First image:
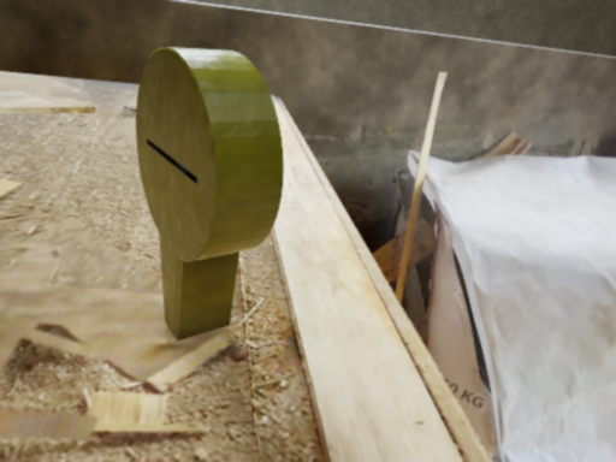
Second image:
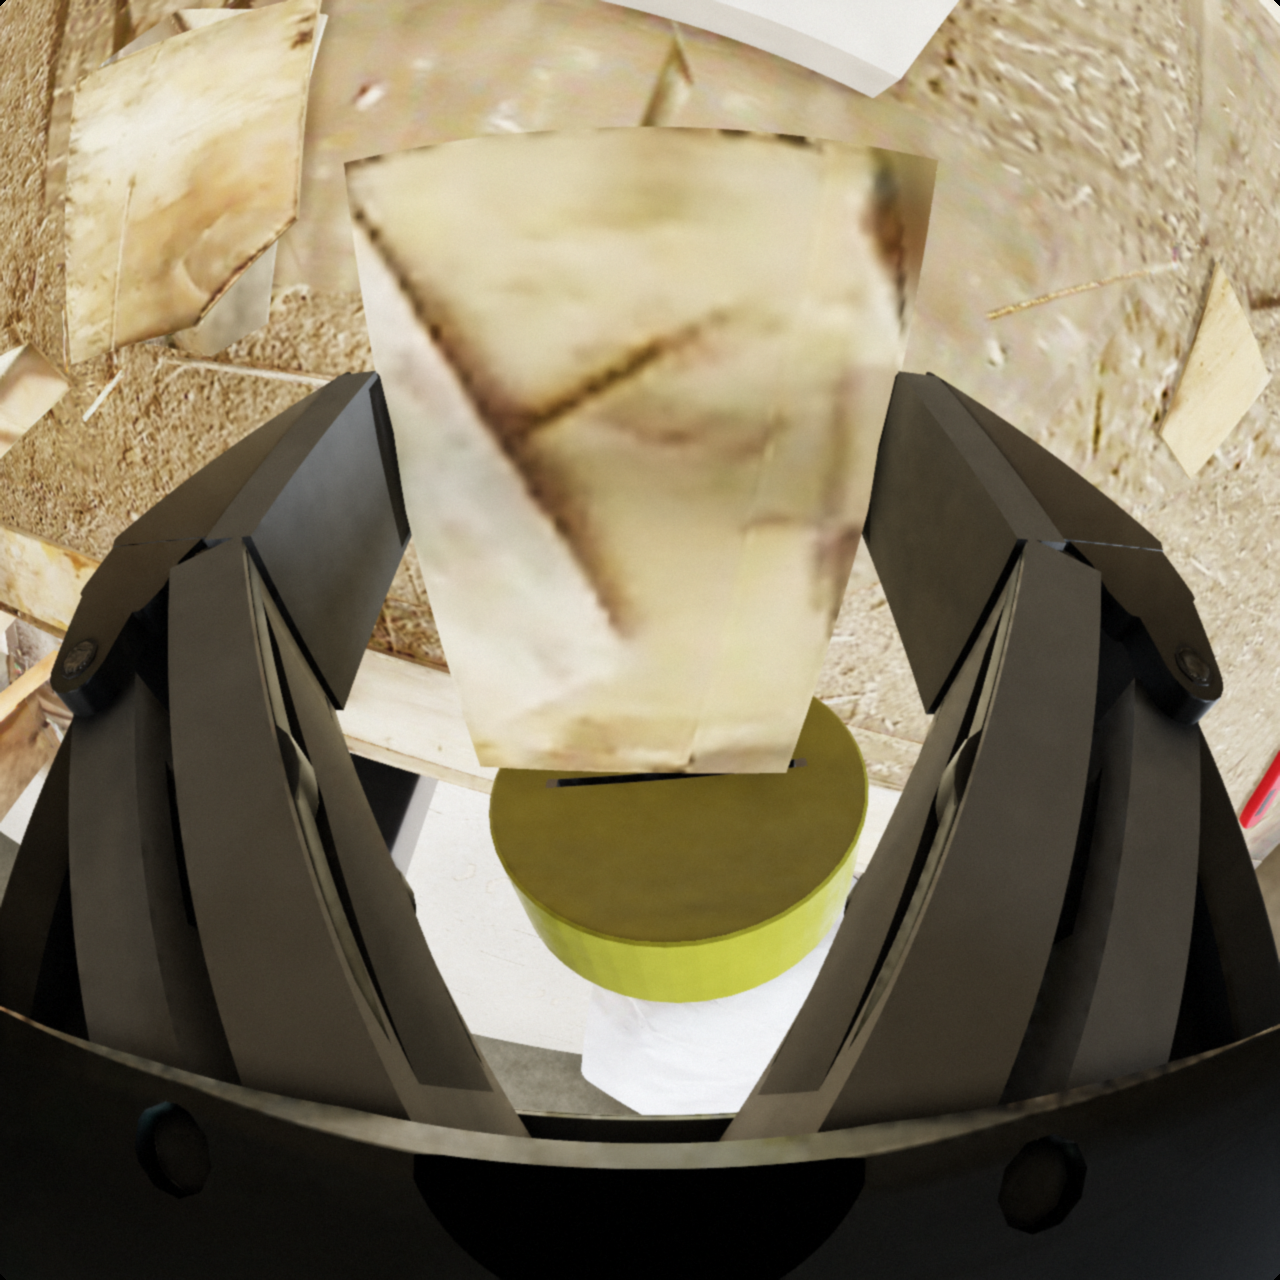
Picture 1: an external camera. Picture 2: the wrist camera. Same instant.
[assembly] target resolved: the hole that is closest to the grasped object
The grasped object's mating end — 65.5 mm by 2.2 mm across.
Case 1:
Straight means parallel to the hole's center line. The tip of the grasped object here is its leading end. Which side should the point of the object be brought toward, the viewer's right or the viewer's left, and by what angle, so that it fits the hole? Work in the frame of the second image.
The viewer's right, 8°

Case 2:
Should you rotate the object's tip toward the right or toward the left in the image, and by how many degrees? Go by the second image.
Toward the right, 8°

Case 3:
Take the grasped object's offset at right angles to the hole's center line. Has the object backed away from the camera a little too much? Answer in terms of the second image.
No

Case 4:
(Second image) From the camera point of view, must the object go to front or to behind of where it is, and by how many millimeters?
To behind, 32.0 mm

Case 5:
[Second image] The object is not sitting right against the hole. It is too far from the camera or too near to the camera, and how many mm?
Too near to the camera, by 32.0 mm.

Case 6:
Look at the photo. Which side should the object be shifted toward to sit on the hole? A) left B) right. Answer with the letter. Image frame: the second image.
B
